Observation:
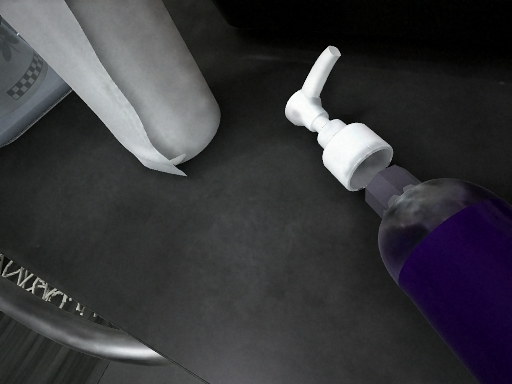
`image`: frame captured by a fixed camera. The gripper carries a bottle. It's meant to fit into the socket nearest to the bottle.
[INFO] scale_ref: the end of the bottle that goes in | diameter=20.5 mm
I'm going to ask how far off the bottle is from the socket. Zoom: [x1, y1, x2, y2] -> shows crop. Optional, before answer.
[260, 110, 510, 360]
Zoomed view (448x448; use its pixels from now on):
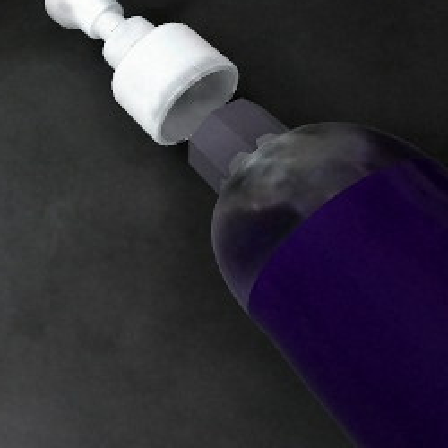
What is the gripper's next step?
Tilt the bottle's rear end 12.8° further from the camera, pivoting on its leading end. Shift the bottle 2 mm nearer to the camera. Then push it straight in.
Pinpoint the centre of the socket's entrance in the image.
(197, 107)
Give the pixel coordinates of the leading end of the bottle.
(224, 135)
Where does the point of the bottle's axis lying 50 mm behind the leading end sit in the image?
(388, 287)
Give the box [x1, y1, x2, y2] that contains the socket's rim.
[160, 69, 233, 141]
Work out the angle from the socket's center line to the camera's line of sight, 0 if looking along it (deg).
65.8°
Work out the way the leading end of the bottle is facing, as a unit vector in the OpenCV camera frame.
[-0.36, -0.60, 0.71]
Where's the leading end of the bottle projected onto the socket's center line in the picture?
(224, 131)
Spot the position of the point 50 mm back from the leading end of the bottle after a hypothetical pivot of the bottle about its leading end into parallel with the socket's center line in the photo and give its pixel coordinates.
(396, 295)
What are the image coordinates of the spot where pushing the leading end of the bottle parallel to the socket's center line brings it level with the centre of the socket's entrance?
(198, 110)
